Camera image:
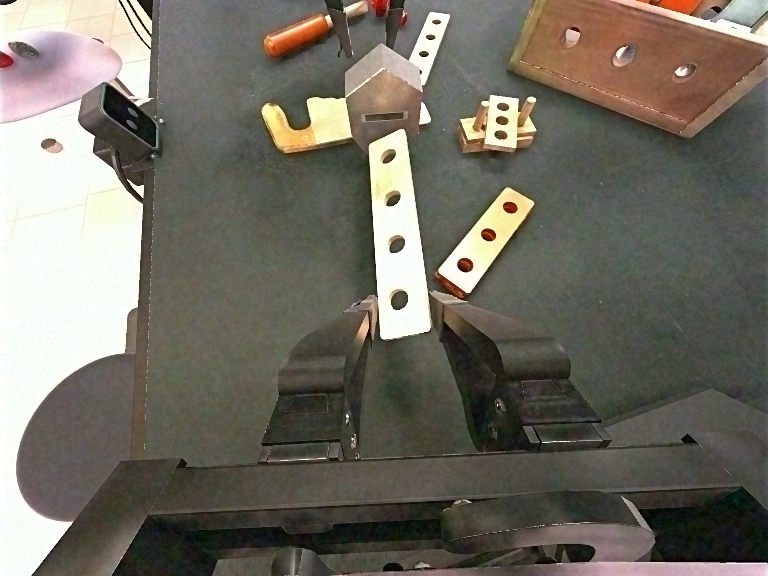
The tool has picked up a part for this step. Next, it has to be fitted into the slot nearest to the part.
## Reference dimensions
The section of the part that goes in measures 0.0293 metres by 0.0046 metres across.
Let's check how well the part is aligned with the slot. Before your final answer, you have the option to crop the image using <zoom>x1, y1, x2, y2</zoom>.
<zoom>320, 90, 500, 270</zoom>
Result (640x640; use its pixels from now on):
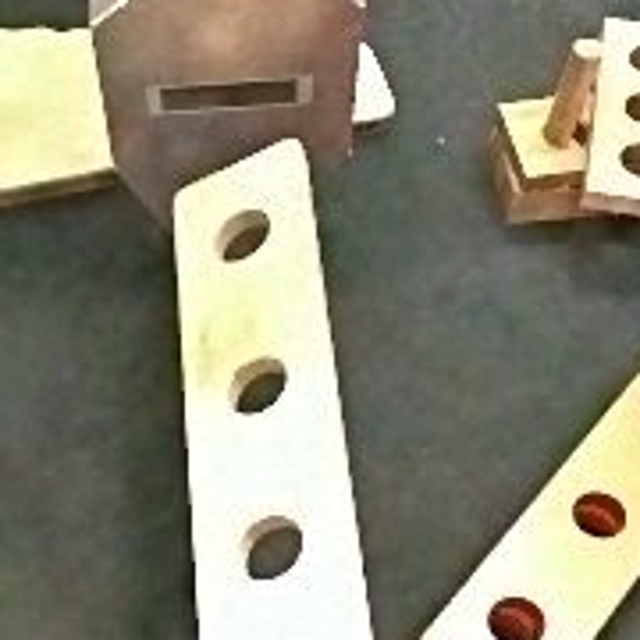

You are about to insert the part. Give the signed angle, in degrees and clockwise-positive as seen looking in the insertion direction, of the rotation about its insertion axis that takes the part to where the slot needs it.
+23°

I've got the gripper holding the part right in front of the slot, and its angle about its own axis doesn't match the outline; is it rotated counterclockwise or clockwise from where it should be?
It's rotated 23° counterclockwise from where it should be.

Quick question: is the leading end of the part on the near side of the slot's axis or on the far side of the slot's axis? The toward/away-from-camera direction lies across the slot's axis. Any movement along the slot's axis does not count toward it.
Far side

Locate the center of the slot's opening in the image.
(229, 95)

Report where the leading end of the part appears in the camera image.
(237, 172)

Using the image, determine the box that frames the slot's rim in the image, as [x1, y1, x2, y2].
[159, 78, 299, 112]

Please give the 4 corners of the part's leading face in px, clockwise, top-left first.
(173, 192), (296, 133), (304, 151), (182, 209)

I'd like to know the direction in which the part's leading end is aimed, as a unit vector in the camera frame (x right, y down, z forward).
[-0.07, -0.93, 0.35]

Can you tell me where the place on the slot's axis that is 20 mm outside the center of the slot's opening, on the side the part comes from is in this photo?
(235, 163)

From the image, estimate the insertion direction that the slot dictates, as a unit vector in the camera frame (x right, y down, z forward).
[-0.06, -0.94, 0.34]

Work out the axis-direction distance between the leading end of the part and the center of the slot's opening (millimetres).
19.0

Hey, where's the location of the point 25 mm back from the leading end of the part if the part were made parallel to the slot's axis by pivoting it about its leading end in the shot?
(245, 262)

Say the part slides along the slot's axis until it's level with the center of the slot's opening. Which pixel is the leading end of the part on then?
(232, 109)

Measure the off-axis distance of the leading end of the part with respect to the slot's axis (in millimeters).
3.1
